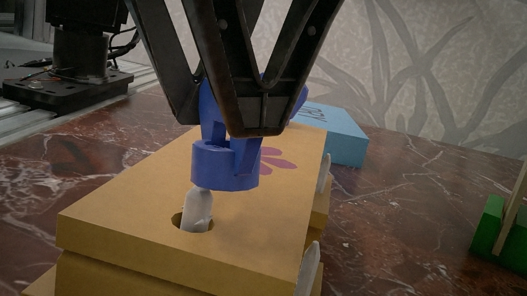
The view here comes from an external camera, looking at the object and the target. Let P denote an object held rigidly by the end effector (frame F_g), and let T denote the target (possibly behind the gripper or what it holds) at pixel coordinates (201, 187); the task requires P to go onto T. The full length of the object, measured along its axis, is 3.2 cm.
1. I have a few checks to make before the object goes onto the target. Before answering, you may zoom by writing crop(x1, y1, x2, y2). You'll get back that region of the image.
crop(180, 130, 300, 250)
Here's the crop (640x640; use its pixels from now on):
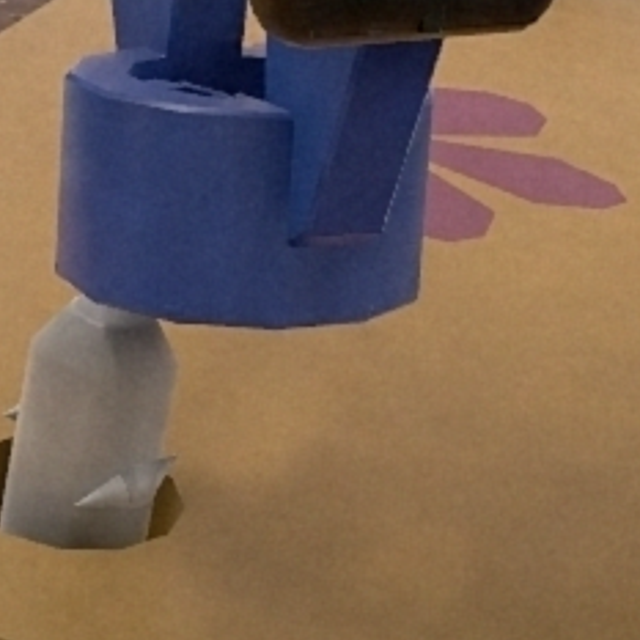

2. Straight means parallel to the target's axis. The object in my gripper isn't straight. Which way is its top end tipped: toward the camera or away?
Away from the camera.

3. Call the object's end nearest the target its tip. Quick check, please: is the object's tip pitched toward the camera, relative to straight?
Yes

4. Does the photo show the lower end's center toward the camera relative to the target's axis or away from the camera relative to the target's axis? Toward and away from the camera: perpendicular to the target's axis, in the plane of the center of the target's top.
toward

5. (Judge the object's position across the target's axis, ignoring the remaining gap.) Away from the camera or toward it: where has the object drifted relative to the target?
Toward it

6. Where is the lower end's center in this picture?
[240, 281]

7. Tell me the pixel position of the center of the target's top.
[114, 308]

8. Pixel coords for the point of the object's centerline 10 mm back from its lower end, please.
[250, 115]

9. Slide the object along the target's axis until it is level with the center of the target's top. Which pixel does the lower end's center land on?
[223, 367]
